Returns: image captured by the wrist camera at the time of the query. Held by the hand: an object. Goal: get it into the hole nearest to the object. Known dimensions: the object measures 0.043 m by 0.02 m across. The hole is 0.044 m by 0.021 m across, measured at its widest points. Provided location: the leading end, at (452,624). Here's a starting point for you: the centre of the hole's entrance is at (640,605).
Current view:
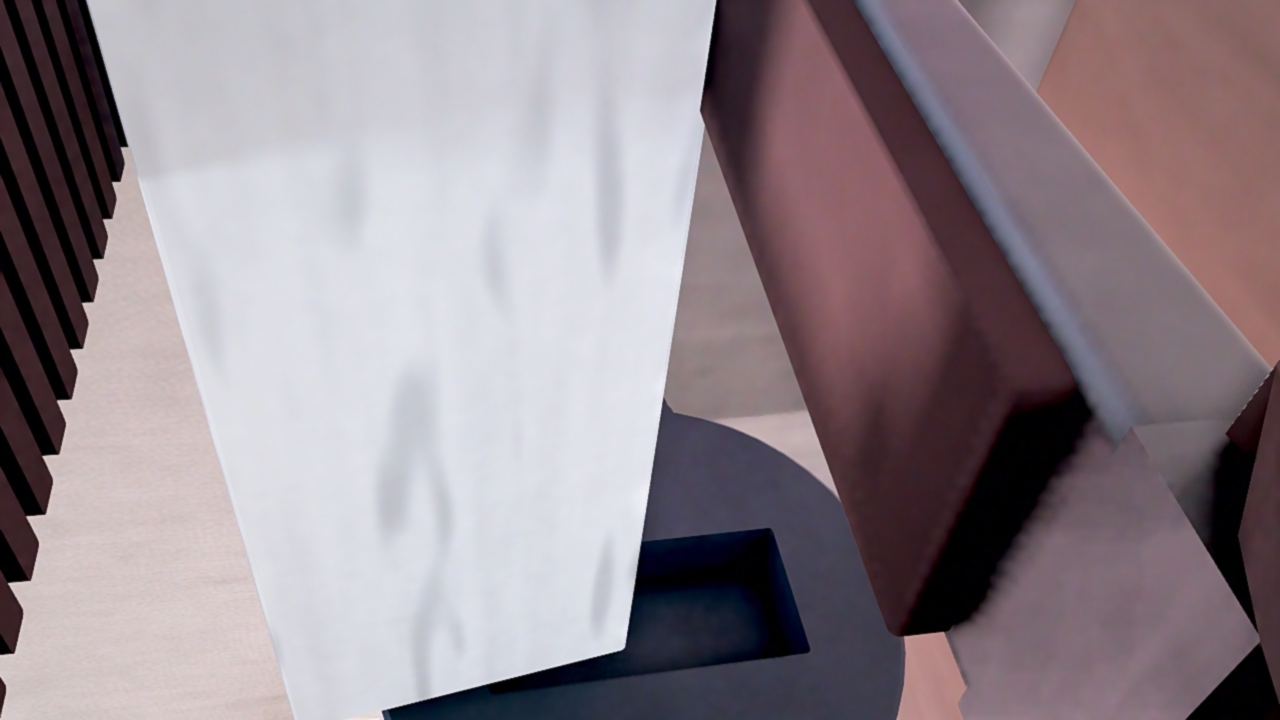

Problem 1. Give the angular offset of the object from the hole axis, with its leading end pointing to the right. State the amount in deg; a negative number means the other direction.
0
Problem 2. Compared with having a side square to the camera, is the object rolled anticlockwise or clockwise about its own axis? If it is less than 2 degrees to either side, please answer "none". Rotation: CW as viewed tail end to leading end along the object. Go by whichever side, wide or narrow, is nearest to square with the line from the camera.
Anticlockwise
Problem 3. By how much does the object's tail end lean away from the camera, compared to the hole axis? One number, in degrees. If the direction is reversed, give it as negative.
0
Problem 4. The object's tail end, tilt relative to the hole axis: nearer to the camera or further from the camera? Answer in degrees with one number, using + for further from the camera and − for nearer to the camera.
0
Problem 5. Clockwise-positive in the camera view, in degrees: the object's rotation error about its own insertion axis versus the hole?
-8°
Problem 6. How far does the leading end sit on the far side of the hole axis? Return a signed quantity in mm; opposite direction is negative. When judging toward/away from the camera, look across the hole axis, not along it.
-4.1
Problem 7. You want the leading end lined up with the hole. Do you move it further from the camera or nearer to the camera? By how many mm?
4.1 mm further
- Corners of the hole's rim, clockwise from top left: (475,559), (771,527), (811,652), (489,694)
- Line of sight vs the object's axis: 31 degrees
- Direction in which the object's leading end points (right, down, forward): [-0.09, 0.69, 0.72]
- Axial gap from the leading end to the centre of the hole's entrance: 0.7 mm
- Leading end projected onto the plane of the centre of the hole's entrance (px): (452,627)
